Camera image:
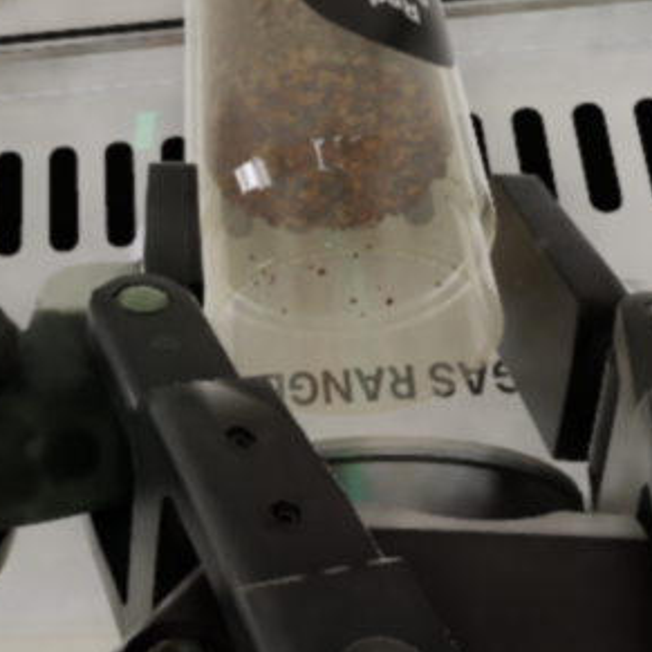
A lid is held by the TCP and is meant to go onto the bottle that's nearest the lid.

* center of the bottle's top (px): (351, 337)
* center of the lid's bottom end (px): (374, 507)
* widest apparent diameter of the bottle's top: 303 px
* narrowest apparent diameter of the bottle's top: 173 px
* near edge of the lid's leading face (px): (364, 433)
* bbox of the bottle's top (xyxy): [201, 243, 503, 417]
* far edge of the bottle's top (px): (361, 417)
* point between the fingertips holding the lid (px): (334, 227)
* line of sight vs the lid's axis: 72.4 degrees
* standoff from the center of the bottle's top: 23 mm
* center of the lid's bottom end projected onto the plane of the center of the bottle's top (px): (353, 337)
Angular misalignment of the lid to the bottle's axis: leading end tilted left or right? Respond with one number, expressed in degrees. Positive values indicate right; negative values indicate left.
1.8
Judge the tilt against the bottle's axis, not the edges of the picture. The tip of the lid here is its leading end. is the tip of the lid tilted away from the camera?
no
